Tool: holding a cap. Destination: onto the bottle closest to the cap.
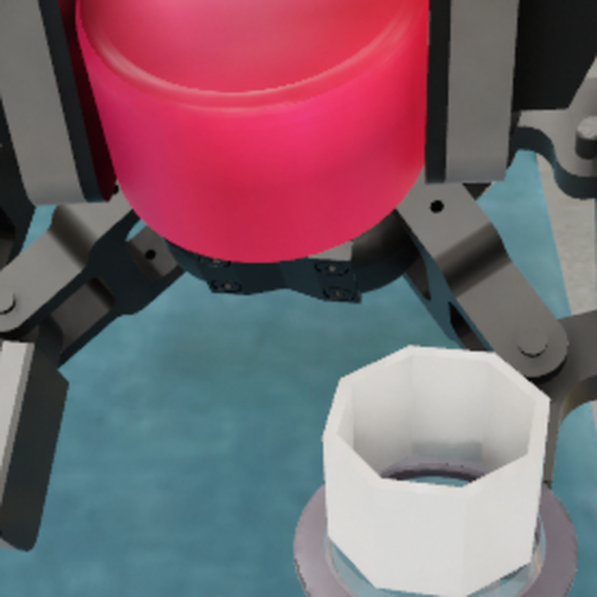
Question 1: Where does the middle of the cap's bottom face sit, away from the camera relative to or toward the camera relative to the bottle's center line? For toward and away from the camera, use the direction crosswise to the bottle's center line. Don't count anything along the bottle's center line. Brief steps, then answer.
Bottom at [269, 132], bottle at [436, 417]
Gap along the axis ≈ 33.2 mm
Pushed straight on, it lands at [290, 397]
Its miss has a component of 25.9 px away from the camera
Scale that way ≈ 6.19 px/mm
Offset = 25.9 / 6.19 = 4.2 mm
So: away
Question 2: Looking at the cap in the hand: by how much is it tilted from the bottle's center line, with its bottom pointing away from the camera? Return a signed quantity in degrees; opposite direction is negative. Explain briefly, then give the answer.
If it were straight, the cap would be seen about 59° from end-on
It's seen about 42° from end-on
Its tail end leans 59 - 42 = 17° toward the camera, so its bottom points away from the camera
So: 17
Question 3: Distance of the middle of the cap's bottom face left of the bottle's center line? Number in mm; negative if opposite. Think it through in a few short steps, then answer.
Bottom at [269, 132], bottle at [436, 417]
Gap along the axis ≈ 33.2 mm
Pushed straight on, it lands at [290, 397]
Its miss has a component of 145.7 px left
Scale that way ≈ 9.26 px/mm
Offset = 145.7 / 9.26 = 15.7 mm
So: 15.7
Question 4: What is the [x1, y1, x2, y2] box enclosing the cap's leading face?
[113, 13, 431, 262]
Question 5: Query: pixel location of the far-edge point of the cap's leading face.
[269, 14]
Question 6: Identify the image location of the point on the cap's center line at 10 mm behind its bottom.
[260, 53]
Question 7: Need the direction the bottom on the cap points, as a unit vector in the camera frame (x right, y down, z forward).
[0.15, 0.44, 0.89]
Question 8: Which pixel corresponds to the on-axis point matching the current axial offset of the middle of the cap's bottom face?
[443, 145]
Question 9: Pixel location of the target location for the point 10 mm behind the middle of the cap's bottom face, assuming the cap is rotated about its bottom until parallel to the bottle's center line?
[261, 31]
